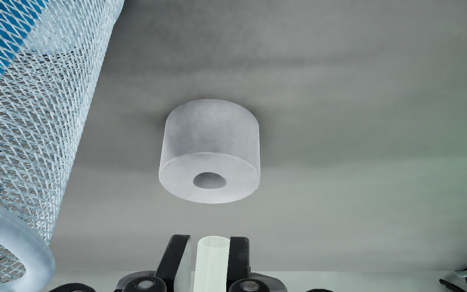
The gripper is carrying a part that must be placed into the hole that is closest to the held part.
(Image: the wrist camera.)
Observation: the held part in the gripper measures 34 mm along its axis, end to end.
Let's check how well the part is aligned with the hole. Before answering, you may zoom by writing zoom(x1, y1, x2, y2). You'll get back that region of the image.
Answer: zoom(90, 62, 320, 292)
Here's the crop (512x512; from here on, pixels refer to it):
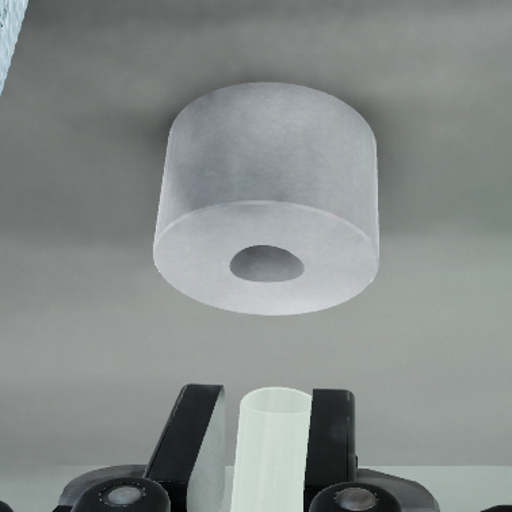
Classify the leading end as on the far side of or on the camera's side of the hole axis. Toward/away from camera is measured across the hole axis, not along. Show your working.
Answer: Leading end at x=280, y=402, hole at x=266, y=265
Gap along the axis ≈ 32.0 mm
Pushed straight in, it lands at x=286, y=253
Its miss has a component of 12.7 px towards the camera
Scale that way ≈ 2.39 px/mm
Offset = 12.7 / 2.39 = 5.3 mm
Final answer: camera's side
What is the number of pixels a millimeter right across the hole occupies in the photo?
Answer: 4.7
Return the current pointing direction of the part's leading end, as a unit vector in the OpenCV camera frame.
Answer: [0.04, -0.83, 0.55]
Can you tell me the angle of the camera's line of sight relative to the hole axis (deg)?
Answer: 61
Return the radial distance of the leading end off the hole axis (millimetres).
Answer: 6.7
